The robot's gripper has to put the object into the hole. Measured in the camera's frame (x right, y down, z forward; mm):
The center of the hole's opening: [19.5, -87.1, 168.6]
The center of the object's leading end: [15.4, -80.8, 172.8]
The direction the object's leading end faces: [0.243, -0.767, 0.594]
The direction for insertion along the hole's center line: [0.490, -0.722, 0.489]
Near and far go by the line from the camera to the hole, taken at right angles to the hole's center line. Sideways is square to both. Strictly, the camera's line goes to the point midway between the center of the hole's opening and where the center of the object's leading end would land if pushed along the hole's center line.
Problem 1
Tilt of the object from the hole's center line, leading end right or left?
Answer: left
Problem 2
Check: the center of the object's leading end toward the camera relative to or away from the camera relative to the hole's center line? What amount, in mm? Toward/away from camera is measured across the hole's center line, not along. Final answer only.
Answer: 7.0 mm away
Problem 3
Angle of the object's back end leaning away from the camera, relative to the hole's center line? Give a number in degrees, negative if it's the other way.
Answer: -12
